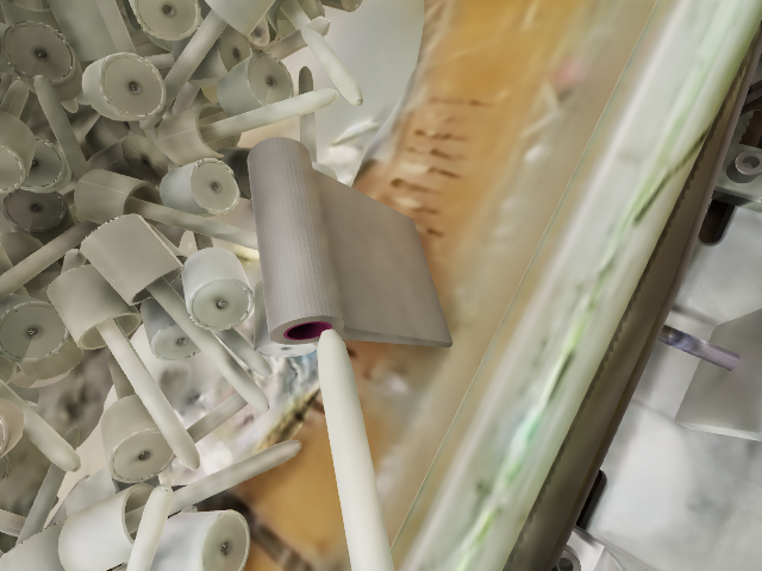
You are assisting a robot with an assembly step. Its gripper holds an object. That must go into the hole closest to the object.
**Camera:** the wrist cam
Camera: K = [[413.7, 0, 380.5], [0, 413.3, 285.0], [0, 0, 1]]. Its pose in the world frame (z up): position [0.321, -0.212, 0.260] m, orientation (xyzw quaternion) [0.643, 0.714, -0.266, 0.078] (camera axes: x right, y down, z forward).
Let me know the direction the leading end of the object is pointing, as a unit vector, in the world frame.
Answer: [-0.91, -0.41, 0.03]
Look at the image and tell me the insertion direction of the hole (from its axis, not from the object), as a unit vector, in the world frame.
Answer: [-0.90, -0.43, 0.00]
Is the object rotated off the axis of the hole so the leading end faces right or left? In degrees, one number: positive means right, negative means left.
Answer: 0
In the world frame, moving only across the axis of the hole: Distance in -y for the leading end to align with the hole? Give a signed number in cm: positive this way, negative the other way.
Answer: 0.6
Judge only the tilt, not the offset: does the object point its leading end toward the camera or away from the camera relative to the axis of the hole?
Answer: toward
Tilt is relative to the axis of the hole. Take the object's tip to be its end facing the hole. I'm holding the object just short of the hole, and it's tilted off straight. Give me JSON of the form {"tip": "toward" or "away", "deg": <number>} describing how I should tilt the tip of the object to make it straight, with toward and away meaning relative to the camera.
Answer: {"tip": "away", "deg": 2}
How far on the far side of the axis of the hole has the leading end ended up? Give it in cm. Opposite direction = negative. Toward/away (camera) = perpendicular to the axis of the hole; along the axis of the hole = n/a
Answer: -0.6
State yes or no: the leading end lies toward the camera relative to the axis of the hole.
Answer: yes
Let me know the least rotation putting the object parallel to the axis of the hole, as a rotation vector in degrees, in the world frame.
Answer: [1, -1, 1]
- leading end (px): (327, 329)
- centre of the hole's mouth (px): (308, 331)
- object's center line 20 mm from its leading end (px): (350, 447)
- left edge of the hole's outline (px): (286, 335)
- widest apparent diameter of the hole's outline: 42 px
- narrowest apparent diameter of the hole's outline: 15 px
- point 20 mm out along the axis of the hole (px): (326, 439)
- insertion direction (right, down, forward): [-0.23, -0.88, 0.41]
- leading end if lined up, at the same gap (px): (310, 344)
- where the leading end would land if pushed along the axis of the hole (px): (325, 315)
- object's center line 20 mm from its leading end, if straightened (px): (350, 447)
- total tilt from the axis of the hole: 2°
